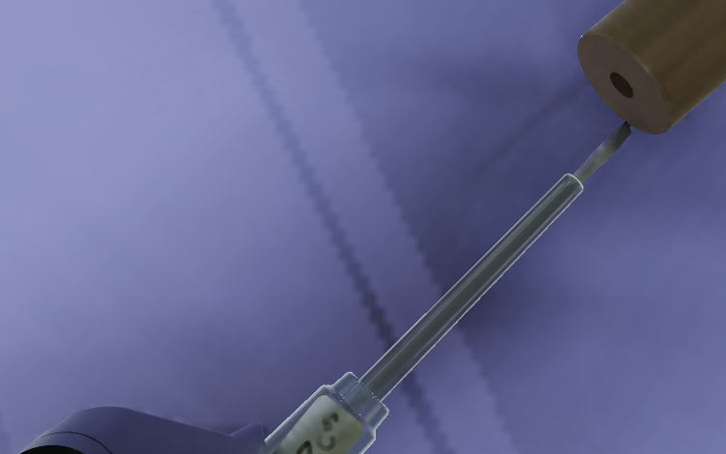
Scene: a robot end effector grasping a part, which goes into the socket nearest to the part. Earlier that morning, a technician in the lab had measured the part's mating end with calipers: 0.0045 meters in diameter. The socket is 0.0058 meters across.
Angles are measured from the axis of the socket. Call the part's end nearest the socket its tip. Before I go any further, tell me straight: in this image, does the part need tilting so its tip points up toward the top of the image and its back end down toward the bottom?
No

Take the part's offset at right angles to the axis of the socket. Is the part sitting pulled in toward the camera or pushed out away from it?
Pushed out away from the camera, 3.5 mm.

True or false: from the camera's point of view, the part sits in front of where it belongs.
False

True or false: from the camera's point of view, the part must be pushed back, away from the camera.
False

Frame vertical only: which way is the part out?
Toward the bottom
